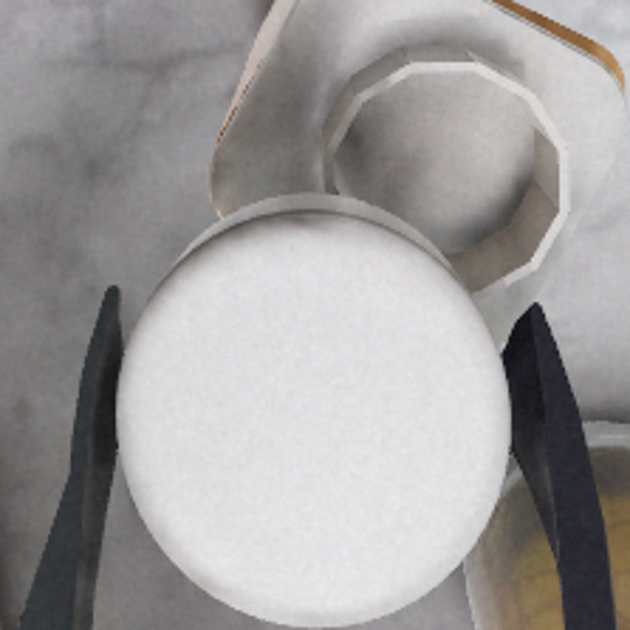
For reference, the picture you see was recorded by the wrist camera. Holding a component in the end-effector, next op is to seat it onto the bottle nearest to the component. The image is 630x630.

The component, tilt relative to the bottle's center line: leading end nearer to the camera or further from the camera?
further
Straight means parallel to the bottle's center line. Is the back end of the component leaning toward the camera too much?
Yes
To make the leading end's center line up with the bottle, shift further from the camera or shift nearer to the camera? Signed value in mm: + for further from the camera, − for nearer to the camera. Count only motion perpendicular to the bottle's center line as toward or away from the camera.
-9.9
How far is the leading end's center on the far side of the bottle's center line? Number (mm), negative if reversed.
9.9
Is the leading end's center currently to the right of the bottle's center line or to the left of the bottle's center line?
left
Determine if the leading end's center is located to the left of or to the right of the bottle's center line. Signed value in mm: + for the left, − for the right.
23.1
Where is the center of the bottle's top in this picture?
(446, 183)
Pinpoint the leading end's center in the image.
(312, 369)
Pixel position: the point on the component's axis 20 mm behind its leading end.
(313, 424)
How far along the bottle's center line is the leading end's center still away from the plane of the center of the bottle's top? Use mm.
30.8 mm
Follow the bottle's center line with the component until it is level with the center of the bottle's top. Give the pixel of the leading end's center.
(309, 278)
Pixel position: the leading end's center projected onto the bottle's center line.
(481, 253)
